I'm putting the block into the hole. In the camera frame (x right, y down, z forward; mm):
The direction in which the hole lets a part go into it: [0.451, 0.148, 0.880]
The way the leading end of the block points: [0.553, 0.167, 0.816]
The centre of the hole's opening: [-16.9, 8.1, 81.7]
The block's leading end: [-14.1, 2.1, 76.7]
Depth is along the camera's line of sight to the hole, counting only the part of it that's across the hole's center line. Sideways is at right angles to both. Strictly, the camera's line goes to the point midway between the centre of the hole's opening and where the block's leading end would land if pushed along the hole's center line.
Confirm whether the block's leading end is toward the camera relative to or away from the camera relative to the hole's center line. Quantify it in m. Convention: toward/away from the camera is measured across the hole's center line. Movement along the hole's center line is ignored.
Toward, 0.0043 m
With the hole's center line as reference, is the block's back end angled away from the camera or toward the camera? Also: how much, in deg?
Away, 7°
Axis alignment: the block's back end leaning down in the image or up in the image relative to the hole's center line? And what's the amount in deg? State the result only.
Up, 1°
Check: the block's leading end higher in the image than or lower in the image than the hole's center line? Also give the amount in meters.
Higher, 0.0059 m
